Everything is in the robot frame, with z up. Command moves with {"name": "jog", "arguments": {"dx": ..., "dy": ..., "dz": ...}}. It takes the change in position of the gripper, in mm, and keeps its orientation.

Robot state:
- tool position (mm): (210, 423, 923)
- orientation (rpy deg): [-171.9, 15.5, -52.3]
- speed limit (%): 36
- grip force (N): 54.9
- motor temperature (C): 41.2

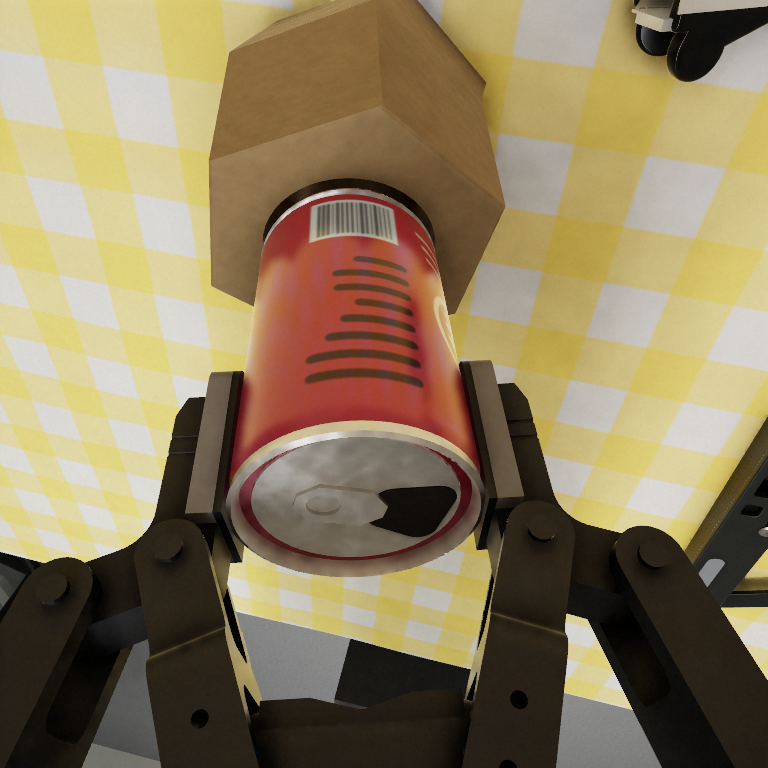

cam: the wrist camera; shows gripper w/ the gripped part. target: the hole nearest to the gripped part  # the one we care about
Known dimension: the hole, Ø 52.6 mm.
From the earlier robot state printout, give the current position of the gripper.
(210, 423, 923)
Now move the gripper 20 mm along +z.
{"name": "jog", "arguments": {"dx": 0, "dy": 0, "dz": 20}}
